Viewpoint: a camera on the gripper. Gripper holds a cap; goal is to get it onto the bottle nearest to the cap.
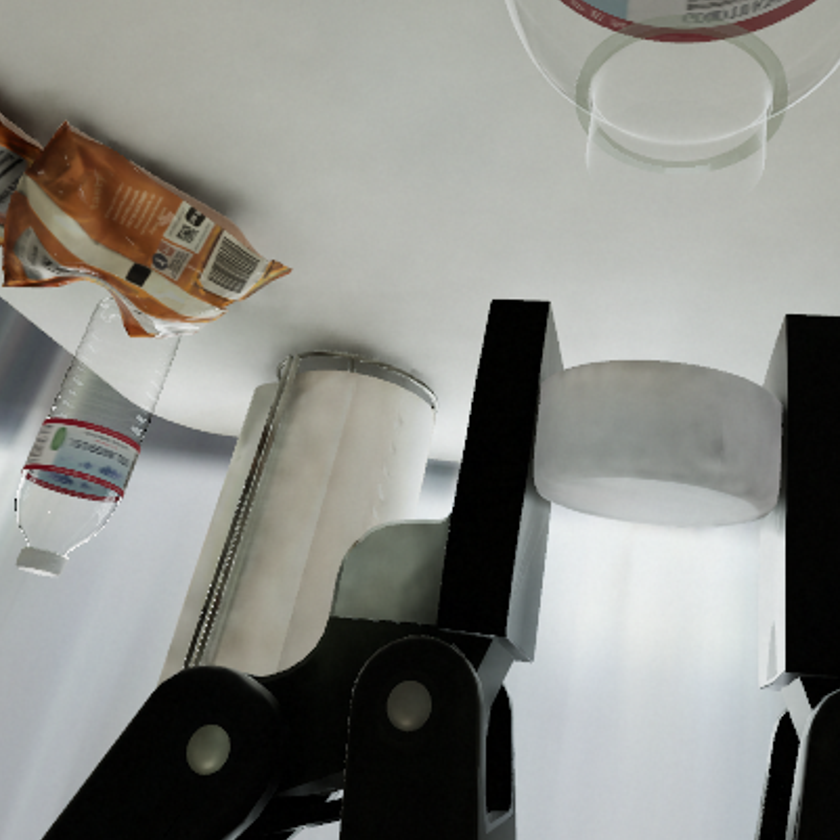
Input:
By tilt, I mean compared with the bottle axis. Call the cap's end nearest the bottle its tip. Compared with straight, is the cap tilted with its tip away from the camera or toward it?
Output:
It's tilted with its tip toward the camera.

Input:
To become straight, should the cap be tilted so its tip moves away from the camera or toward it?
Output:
It should be tilted so its tip moves away from the camera.

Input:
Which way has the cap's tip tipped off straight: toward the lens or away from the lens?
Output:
Toward the lens, by 5°.

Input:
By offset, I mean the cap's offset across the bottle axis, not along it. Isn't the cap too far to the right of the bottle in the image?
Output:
Yes

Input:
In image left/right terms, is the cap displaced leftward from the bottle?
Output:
No

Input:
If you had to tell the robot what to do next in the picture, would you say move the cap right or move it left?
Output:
I'd say move it left.

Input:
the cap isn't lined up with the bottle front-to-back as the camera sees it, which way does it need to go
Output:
forward, toward the camera

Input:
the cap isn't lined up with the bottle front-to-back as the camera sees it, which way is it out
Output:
back, away from the camera

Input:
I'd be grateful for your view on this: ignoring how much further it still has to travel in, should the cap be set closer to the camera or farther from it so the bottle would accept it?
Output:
closer
